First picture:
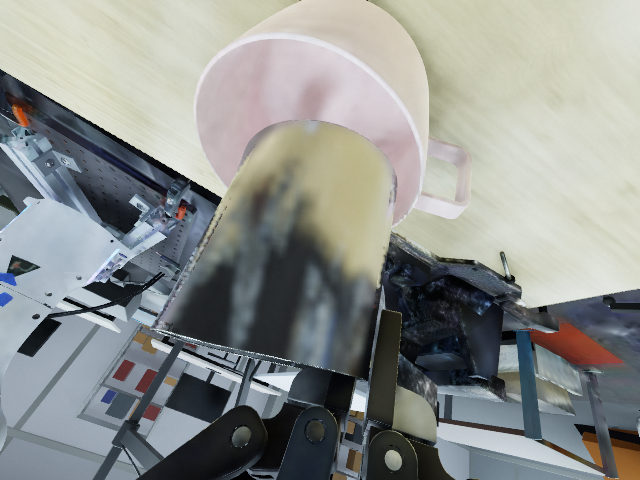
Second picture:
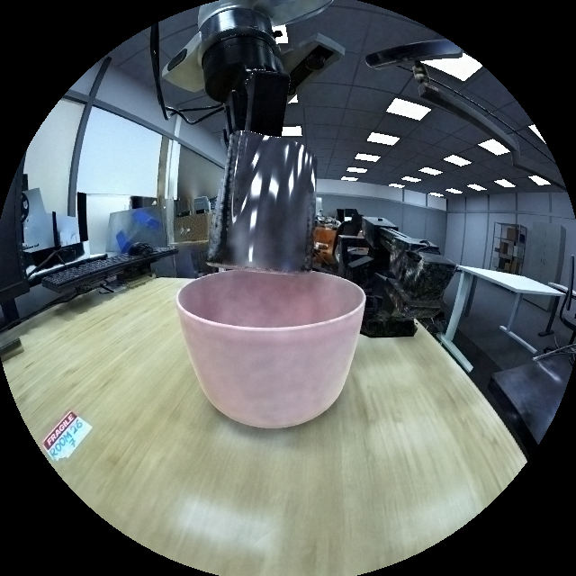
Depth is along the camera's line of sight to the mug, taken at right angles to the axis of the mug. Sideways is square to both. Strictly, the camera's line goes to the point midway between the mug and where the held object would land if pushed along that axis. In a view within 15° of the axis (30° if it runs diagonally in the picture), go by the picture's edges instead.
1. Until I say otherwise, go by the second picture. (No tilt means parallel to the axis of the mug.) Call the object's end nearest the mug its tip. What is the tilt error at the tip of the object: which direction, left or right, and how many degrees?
Left, 6°
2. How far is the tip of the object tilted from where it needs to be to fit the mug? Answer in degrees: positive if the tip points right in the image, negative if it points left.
-6°
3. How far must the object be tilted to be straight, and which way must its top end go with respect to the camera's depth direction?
9 degrees, top end toward the camera
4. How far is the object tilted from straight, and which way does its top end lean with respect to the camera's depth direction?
9 degrees, top end away from the camera
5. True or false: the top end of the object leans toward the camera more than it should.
False
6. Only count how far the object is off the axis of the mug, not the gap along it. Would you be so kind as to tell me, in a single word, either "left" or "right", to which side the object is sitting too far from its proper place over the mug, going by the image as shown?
left
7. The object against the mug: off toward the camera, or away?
away
